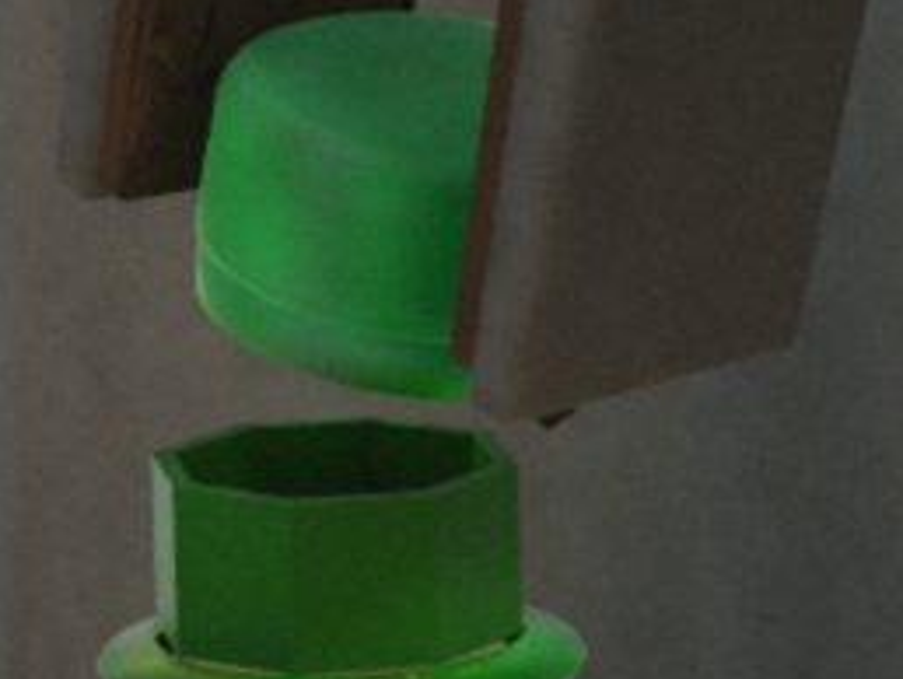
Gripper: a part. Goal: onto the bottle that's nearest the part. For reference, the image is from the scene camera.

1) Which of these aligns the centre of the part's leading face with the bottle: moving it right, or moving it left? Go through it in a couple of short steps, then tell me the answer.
Bottom at (417, 306), bottle at (333, 457)
Gap along the axis ≈ 11.2 mm
Pushed straight on, it lands at (422, 473)
Its miss has a component of 88.1 px right
Scale that way ≈ 15.23 px/mm
Offset = 88.1 / 15.23 = 5.8 mm
=> Left
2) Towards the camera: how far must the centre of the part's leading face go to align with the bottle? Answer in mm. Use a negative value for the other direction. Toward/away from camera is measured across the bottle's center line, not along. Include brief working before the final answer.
Bottom at (417, 306), bottle at (333, 457)
Gap along the axis ≈ 11.2 mm
Pushed straight on, it lands at (422, 473)
Its miss has a component of 18.7 px towards the camera
Scale that way ≈ 3.62 px/mm
Offset = 18.7 / 3.62 = 5.2 mm
=> -5.2
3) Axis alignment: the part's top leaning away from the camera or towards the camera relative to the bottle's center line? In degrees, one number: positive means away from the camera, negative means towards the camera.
-11
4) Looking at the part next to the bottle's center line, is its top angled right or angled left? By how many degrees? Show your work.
Bottom at (417, 306)
10 mm back along its center line: (436, 165)
If it were straight, that would be at (412, 155)
The difference has a component of 23.5 px right
At about 15.51 px/mm, that's 23.5 / 15.51 = 1.5 mm
Its top leans asin(1.5 / 10) = 9° that way, so its bottom points left
=> Right, 9°
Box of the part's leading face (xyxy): [195, 215, 640, 402]
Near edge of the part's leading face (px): (414, 399)
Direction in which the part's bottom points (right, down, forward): [-0.11, 0.91, 0.40]
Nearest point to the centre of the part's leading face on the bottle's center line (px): (328, 292)
